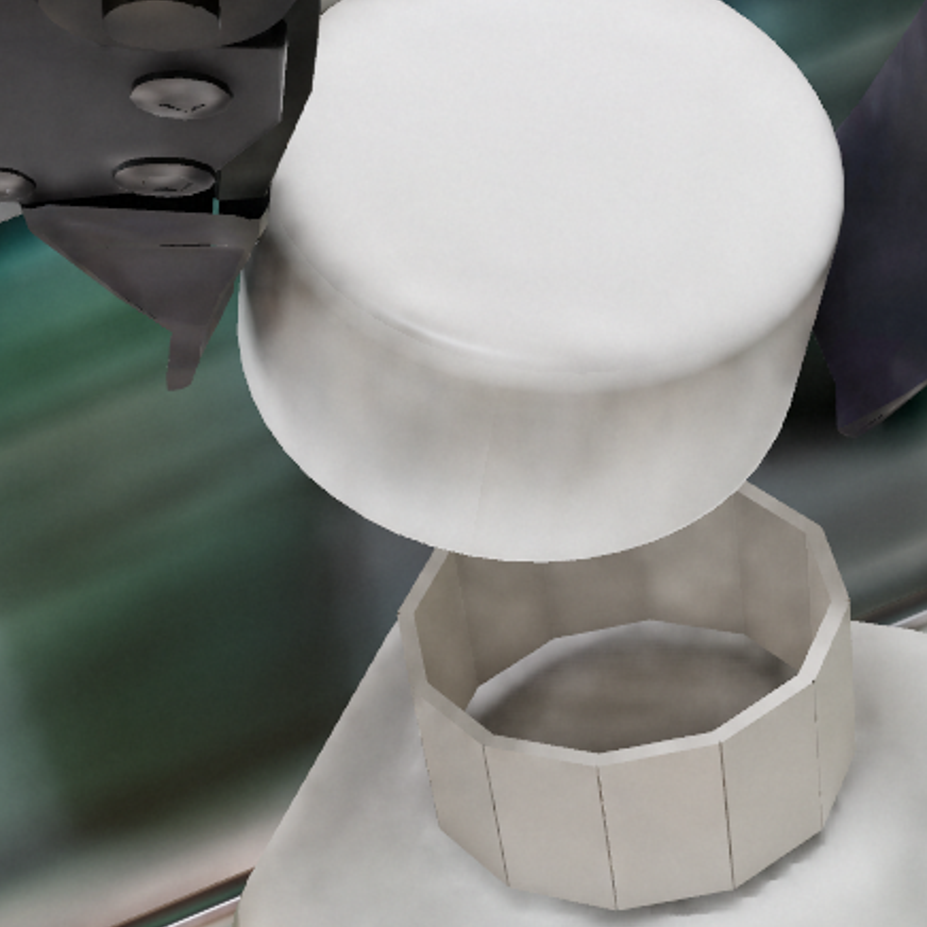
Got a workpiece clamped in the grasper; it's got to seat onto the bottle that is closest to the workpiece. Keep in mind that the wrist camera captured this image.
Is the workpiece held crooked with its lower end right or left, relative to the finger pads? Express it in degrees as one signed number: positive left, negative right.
0
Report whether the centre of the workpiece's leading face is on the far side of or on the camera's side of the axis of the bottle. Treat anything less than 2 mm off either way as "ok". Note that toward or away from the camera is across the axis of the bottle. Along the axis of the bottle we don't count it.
ok
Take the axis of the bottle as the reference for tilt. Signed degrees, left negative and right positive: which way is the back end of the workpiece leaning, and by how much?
+14°
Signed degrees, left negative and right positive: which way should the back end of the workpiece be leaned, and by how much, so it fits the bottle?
-14°
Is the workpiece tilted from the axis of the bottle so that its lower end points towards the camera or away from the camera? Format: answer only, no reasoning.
away
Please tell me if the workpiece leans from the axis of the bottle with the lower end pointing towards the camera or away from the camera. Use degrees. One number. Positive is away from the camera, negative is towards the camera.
14
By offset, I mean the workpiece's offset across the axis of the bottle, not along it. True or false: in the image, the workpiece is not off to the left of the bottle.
False
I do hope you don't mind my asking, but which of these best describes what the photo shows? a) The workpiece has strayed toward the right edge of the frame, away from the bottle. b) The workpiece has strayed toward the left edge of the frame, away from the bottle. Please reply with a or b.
b
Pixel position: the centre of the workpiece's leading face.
[512, 346]
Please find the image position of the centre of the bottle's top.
[617, 608]
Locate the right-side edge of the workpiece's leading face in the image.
[789, 344]
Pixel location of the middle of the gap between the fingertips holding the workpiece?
[513, 284]
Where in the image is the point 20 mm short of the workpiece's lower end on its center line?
[553, 155]
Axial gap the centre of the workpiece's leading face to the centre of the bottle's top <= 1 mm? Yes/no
no
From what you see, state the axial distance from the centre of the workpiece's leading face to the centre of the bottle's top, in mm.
27 mm
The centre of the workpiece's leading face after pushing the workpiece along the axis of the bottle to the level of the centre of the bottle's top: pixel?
[551, 613]
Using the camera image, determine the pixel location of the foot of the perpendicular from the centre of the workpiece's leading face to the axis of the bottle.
[583, 340]
